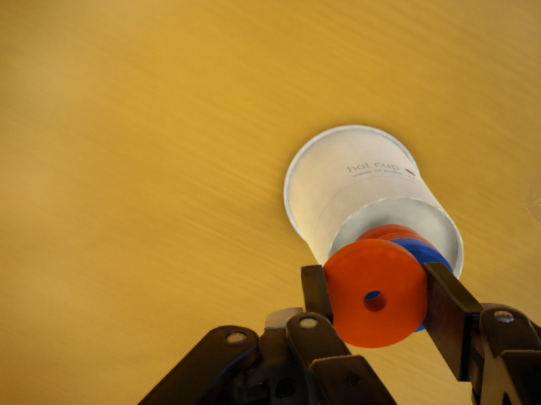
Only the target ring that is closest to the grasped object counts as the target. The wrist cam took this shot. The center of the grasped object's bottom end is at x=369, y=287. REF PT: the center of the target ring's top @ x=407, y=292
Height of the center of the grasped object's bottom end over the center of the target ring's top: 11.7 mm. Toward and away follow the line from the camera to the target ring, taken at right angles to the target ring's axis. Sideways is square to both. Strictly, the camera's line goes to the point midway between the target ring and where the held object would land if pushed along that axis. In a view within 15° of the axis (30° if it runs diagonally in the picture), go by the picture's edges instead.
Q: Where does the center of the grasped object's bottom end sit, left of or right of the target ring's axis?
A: left
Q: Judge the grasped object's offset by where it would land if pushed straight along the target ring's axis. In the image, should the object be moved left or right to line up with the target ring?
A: Right
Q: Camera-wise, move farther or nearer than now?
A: Farther
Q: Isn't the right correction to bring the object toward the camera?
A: No
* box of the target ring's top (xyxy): [358, 246, 456, 335]
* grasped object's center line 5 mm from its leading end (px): x=372, y=294
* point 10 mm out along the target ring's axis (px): x=415, y=305
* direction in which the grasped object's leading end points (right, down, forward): [0.00, -0.30, 0.96]
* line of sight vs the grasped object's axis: 29 deg
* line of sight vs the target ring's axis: 32 deg
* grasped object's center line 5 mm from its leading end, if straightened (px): x=372, y=294
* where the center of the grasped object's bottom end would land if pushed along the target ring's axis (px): x=362, y=273
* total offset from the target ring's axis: 19 mm
